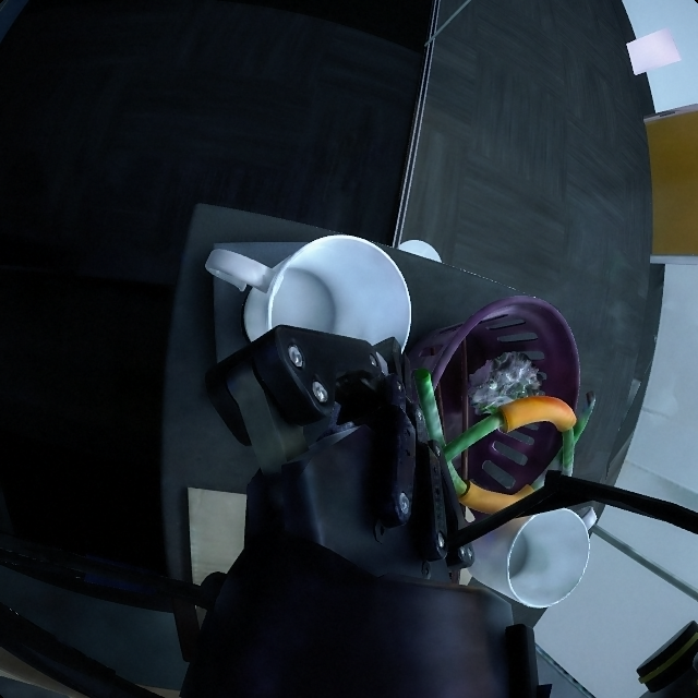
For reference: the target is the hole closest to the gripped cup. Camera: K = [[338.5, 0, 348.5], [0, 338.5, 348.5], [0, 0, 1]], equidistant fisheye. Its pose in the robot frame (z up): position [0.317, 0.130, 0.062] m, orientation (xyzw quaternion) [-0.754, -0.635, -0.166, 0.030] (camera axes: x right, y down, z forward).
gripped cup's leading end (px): [290, 315]
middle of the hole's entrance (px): [287, 319]
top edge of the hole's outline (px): [286, 270]
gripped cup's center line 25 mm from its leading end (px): [303, 315]
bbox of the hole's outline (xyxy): [240, 271, 333, 366]
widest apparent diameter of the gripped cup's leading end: 95 px
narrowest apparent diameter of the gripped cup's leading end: 88 px
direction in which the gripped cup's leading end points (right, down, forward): [-0.48, -0.10, 0.87]
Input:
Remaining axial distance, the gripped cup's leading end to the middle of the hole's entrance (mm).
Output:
Hard to tell when looking along the axis: about 0 to 22 mm. A side view would help.
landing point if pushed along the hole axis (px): [288, 314]
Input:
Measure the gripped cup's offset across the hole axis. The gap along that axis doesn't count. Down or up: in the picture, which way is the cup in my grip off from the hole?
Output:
up
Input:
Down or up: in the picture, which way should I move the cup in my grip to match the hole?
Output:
down
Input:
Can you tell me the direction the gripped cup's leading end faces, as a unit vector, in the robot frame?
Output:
[0.02, -0.21, -0.98]
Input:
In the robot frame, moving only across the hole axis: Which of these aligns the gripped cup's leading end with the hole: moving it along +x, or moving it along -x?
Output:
+x
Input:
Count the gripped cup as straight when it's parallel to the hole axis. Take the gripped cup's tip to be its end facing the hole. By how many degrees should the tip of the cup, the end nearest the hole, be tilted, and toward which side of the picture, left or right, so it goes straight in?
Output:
11.9° to the right
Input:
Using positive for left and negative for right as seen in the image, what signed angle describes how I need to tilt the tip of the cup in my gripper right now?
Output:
-11.9°
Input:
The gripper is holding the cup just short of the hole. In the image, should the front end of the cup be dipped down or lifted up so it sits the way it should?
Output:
up
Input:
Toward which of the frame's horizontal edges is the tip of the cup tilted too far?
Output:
Toward the bottom edge
